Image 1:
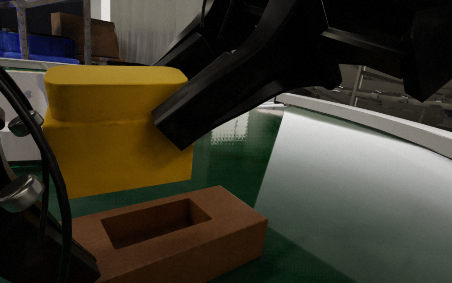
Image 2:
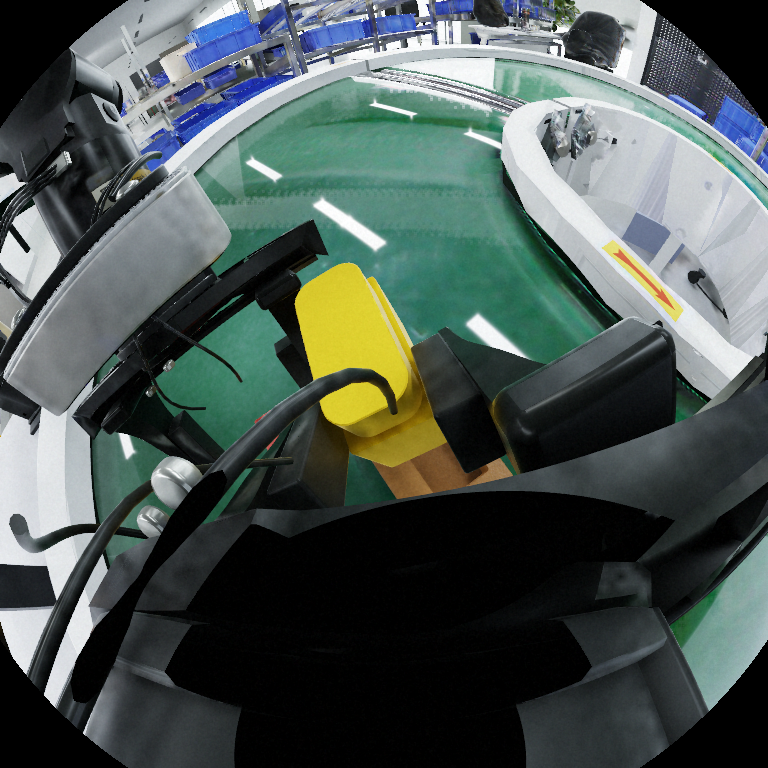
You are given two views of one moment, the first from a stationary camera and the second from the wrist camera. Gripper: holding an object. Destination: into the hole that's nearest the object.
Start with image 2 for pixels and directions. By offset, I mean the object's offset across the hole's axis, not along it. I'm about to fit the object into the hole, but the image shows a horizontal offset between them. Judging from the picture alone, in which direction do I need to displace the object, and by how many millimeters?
Right, 16 mm.

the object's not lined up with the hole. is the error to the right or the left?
to the left

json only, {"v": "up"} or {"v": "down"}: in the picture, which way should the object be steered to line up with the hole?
{"v": "down"}

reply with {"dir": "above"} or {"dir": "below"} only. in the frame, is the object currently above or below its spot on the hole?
{"dir": "above"}

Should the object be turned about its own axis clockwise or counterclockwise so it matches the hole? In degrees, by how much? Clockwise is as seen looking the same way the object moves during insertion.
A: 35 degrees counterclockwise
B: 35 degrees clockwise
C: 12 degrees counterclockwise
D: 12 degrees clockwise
C

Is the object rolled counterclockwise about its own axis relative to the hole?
No

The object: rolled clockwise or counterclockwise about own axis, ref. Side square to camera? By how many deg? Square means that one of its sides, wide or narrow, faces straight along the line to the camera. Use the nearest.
Clockwise, 18 degrees

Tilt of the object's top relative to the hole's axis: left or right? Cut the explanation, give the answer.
Left

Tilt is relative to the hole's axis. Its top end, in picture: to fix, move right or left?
right

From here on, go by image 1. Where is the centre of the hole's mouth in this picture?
(158, 219)

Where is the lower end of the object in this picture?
(128, 171)

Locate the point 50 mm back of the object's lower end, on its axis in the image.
(122, 83)

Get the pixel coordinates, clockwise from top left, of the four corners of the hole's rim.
(99, 219), (189, 197), (212, 219), (115, 250)

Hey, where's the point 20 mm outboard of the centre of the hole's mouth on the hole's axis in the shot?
(160, 191)

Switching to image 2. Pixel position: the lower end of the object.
(396, 390)

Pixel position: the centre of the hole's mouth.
(432, 440)

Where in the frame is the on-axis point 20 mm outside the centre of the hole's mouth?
(433, 432)

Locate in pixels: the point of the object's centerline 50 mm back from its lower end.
(347, 338)

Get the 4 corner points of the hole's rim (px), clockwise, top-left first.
(376, 411), (422, 380), (489, 469), (441, 504)

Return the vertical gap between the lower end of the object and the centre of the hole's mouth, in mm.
40 mm

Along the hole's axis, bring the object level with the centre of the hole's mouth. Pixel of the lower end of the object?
(402, 414)

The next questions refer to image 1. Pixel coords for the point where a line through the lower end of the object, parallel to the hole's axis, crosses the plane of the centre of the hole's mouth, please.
(127, 233)
